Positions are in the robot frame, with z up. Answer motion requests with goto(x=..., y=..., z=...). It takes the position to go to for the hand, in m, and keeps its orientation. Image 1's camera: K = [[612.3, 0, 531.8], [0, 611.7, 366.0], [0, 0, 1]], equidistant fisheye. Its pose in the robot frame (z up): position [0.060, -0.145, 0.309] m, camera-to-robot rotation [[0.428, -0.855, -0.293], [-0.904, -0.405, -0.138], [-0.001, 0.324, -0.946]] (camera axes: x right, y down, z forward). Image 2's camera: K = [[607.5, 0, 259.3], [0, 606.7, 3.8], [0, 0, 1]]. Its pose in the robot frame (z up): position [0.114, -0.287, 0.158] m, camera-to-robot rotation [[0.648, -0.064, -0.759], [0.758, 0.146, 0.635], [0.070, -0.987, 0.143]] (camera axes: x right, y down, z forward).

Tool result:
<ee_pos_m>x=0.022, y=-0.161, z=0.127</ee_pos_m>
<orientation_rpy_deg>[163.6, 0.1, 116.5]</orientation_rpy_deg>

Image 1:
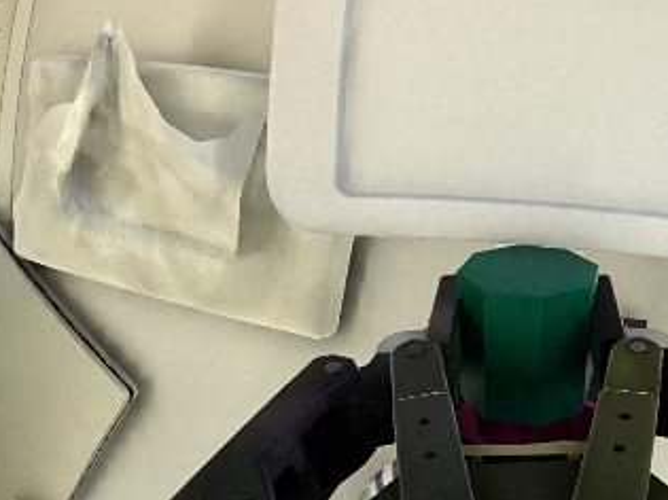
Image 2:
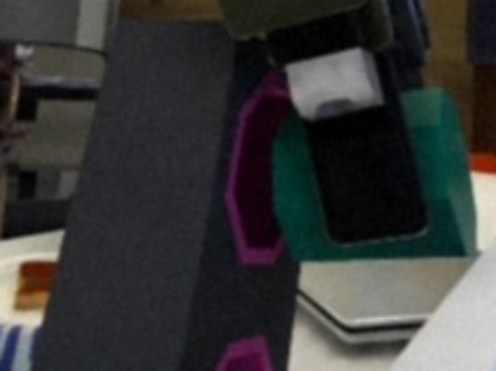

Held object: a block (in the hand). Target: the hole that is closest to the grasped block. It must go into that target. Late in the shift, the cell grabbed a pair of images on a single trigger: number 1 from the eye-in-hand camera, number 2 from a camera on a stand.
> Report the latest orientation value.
[163.6, 0.1, 116.5]
